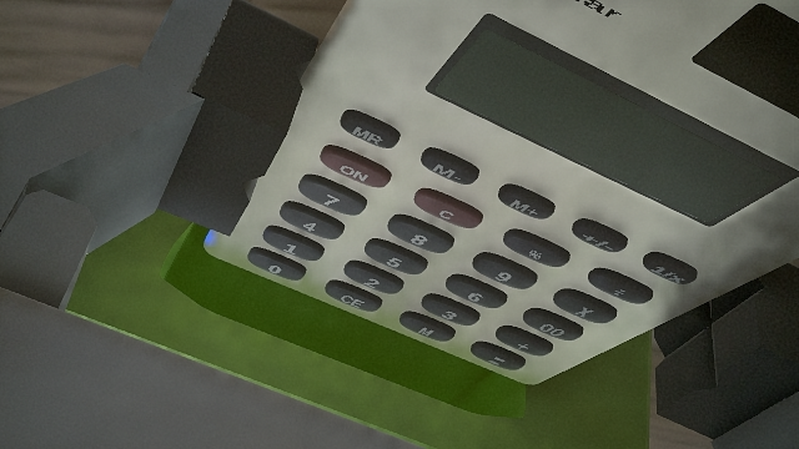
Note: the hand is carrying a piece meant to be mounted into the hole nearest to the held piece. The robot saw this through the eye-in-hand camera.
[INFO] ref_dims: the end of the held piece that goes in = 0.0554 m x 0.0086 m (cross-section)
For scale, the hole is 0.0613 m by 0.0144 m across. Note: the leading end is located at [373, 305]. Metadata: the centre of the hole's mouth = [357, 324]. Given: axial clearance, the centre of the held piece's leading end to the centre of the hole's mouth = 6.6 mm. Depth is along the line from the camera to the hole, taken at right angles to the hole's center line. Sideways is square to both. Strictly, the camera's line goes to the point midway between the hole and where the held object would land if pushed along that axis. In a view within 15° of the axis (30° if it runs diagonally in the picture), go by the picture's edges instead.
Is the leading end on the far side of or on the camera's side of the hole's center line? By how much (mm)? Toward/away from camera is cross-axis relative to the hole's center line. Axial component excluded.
0 mm
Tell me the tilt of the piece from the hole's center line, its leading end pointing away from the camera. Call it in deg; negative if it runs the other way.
5.7
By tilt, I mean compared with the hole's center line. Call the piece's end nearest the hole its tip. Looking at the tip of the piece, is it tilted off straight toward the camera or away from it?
Away
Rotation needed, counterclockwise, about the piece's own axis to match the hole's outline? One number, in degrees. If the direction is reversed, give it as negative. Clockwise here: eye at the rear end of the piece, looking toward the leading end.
0.4
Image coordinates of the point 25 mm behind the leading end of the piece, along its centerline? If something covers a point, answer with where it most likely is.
[450, 244]
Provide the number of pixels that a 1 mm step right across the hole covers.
6.5
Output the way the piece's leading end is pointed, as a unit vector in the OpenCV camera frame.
[-0.41, 0.38, 0.83]
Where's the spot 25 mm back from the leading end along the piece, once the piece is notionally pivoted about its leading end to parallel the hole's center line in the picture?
[451, 224]
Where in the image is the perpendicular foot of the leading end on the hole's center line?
[374, 306]
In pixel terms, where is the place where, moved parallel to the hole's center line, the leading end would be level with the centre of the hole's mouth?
[356, 323]
